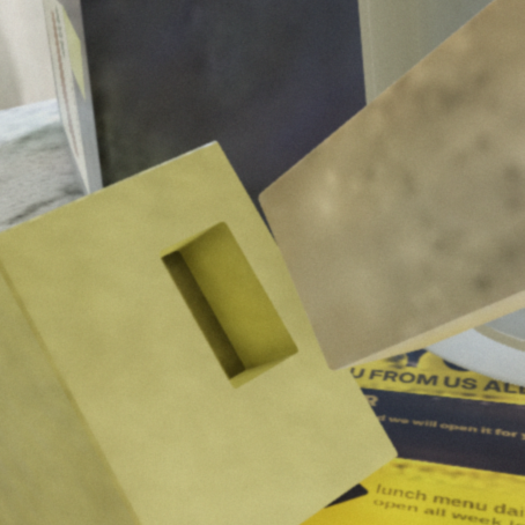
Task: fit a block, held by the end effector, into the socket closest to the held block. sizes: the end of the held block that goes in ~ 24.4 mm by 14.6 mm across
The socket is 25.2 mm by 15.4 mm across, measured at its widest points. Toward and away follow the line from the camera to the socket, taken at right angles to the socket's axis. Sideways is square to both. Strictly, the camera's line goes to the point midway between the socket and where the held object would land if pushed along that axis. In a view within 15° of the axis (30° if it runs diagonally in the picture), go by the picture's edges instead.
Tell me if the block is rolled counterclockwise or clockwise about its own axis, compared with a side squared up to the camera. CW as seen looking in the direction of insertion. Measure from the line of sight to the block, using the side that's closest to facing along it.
clockwise

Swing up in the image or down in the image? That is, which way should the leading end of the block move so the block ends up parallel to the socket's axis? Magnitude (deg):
5° up

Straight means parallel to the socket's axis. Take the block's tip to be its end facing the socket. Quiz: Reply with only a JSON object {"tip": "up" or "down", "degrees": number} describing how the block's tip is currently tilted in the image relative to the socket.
{"tip": "down", "degrees": 5}

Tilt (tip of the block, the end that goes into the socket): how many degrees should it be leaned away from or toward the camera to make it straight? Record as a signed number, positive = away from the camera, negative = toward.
-3°

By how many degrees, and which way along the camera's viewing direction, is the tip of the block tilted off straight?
3° away from the camera

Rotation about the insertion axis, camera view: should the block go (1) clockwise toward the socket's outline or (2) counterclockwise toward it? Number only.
2

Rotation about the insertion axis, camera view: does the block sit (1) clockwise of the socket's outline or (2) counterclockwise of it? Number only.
1

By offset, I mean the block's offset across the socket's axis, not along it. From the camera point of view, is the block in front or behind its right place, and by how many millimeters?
In front, 8.0 mm

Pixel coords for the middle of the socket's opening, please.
(229, 302)

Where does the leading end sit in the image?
(336, 271)

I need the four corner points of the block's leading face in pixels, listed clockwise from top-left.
(253, 195), (344, 179), (420, 349), (327, 373)

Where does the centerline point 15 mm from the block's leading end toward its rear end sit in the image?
(423, 220)

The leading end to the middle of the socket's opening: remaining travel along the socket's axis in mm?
30.2 mm

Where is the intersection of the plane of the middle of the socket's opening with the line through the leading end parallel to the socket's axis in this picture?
(199, 332)

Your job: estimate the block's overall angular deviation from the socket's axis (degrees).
6
